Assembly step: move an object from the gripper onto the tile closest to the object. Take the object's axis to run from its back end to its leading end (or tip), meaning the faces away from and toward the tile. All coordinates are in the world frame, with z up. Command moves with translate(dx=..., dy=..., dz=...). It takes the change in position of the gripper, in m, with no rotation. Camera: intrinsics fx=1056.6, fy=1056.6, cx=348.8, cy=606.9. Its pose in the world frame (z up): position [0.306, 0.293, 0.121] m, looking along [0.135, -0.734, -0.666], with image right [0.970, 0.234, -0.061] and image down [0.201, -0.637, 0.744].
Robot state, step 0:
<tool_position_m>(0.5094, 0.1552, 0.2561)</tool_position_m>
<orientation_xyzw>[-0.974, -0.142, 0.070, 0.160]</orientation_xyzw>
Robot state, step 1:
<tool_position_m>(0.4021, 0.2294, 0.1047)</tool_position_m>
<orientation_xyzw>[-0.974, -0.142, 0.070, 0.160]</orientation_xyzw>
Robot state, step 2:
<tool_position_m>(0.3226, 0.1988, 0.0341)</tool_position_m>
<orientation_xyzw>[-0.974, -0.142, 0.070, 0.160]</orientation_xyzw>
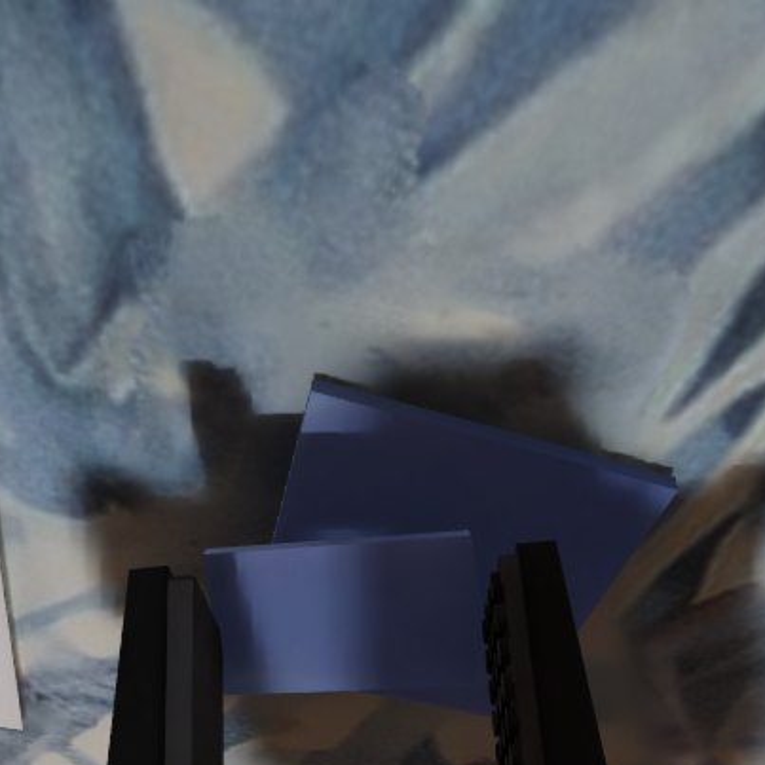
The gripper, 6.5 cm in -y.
translate(dx=0.0000, dy=-0.0650, dz=0.0000)
